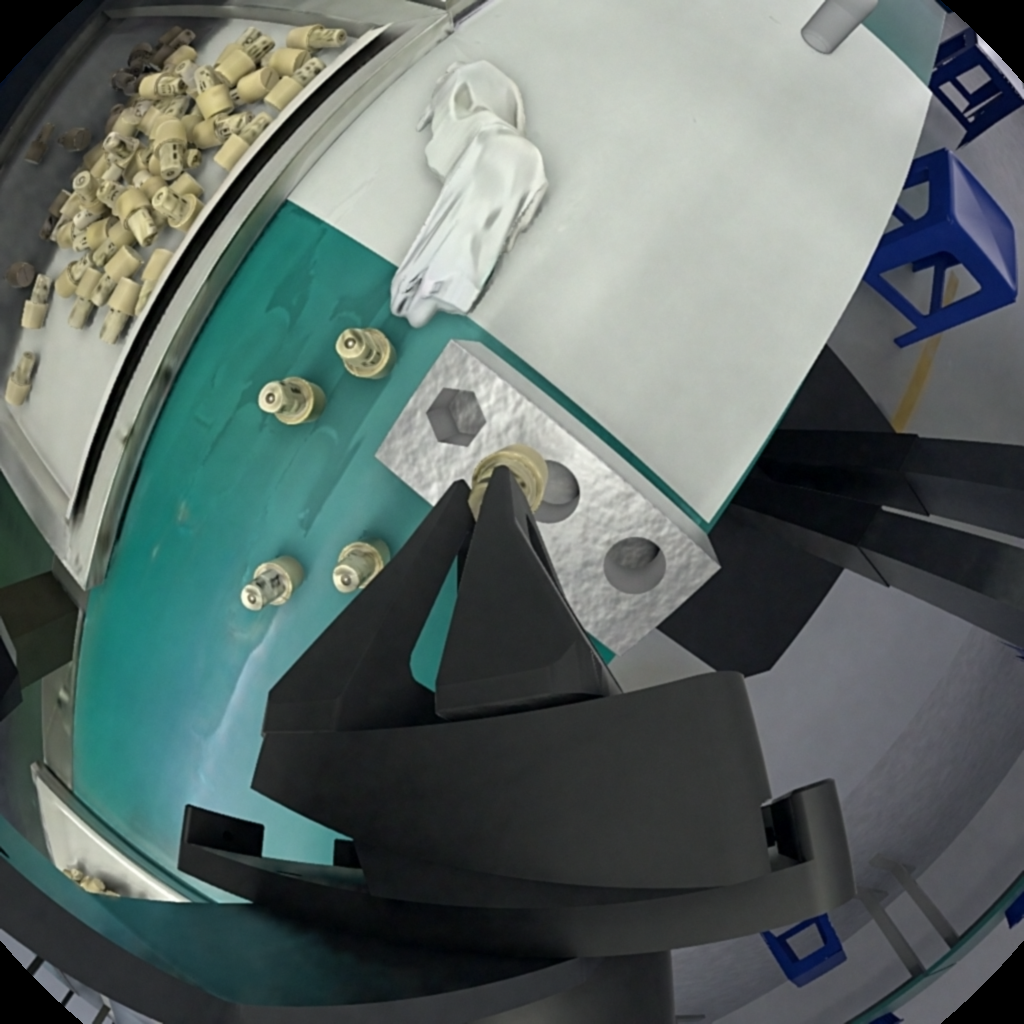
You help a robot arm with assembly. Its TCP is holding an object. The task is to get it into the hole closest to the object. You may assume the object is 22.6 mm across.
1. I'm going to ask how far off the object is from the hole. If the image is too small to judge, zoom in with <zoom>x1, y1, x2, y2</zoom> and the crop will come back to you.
<zoom>430, 370, 620, 560</zoom>
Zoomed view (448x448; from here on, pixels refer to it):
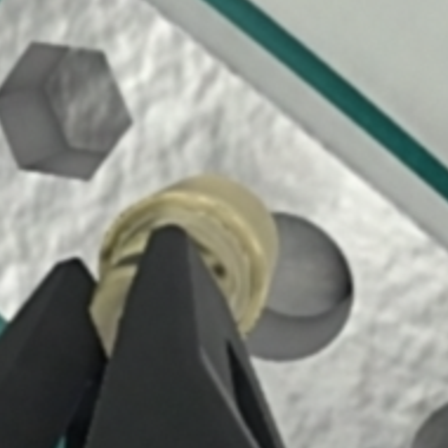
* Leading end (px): (211, 241)
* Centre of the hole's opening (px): (275, 288)
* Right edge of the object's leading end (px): (279, 244)
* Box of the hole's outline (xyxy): [199, 211, 353, 362]
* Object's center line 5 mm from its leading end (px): (203, 249)
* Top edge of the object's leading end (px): (211, 173)
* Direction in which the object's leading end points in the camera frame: [0.22, -0.33, 0.92]
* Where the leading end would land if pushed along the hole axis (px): (224, 225)
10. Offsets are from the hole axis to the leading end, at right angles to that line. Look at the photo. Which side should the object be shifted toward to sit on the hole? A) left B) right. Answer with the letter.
B
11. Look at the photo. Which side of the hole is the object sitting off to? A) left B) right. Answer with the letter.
A
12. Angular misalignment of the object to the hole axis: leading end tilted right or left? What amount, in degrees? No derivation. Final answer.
1° left
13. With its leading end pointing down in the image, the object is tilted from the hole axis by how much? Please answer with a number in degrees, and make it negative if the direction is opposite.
-1
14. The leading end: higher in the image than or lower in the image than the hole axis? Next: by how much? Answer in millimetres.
9.5 mm higher
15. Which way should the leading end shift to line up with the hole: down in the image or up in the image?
Down
